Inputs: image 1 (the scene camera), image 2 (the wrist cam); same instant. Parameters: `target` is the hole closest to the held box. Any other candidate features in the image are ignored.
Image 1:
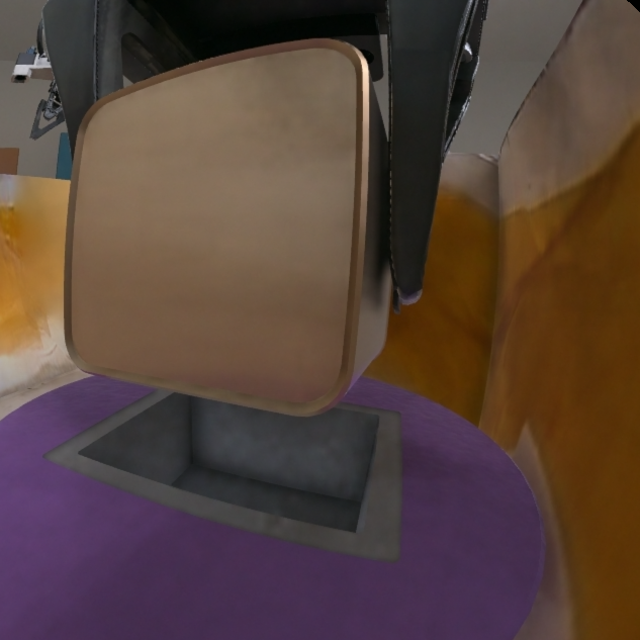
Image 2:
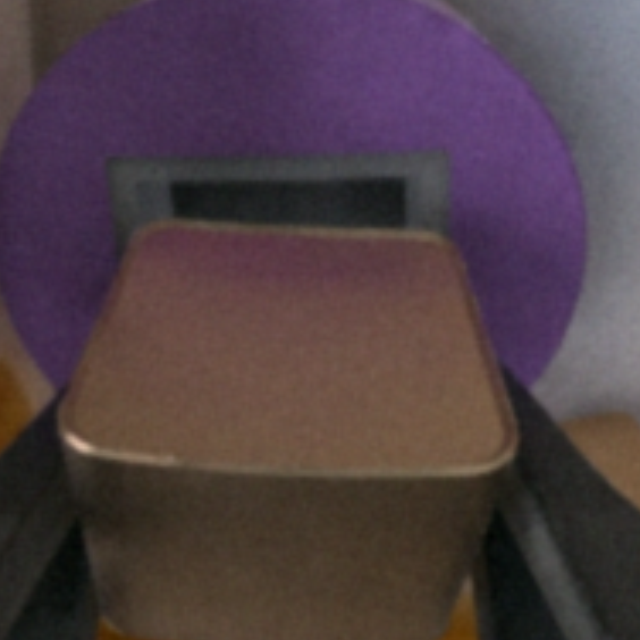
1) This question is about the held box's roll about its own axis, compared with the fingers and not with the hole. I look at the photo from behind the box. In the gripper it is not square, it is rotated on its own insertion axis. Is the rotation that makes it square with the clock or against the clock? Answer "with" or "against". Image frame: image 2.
against

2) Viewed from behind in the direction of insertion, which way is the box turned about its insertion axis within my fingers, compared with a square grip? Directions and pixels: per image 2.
Clockwise

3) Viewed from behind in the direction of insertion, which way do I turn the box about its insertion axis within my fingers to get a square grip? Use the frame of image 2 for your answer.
Anticlockwise

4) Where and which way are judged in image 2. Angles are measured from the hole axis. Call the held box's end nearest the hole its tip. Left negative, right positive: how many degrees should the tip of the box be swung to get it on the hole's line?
1.6°

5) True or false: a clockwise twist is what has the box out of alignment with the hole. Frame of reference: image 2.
True

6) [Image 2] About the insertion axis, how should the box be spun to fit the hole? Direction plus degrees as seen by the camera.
CCW 4.9°

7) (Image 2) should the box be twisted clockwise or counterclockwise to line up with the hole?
counterclockwise

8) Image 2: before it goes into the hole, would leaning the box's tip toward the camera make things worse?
yes

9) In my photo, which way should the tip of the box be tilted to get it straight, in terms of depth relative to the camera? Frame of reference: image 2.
Away from the camera

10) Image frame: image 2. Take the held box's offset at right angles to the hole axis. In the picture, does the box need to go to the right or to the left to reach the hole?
It needs to go to the left.

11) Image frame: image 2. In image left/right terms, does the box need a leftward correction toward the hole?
Yes

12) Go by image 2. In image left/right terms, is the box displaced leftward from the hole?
No
